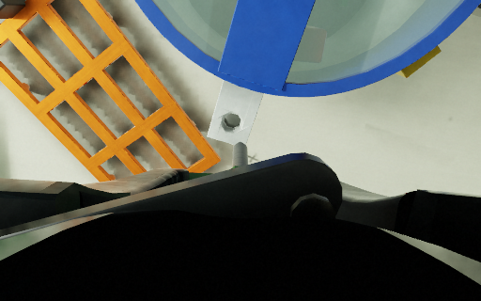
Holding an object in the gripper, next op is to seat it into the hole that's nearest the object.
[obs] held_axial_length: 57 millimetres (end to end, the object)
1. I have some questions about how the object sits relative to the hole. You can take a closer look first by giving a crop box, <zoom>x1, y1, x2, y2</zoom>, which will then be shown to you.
<zoom>200, 110, 300, 210</zoom>
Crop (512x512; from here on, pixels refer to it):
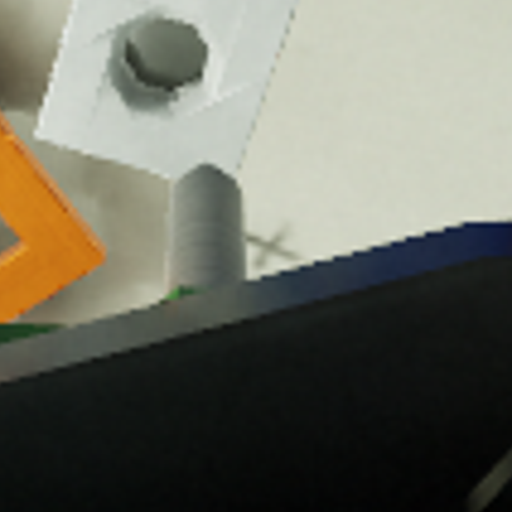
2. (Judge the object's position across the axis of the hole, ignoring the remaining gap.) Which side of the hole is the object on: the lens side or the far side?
the far side
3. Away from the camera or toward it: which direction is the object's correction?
Toward the camera.
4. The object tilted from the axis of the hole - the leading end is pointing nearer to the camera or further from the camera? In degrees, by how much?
nearer, 5 degrees
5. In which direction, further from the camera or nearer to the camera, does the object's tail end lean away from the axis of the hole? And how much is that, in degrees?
further, 5 degrees
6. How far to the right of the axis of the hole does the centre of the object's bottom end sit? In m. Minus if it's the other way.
0.0036
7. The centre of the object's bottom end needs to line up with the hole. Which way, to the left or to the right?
left
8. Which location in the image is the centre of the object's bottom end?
[206, 172]
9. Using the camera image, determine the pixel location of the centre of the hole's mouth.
[166, 64]
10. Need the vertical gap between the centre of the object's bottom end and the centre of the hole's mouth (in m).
0.0081 m
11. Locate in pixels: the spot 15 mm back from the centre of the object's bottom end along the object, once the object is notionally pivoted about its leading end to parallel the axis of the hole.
[206, 250]
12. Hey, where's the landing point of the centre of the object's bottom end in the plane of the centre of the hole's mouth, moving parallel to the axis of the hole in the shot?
[206, 137]
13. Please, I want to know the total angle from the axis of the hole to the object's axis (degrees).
5 degrees
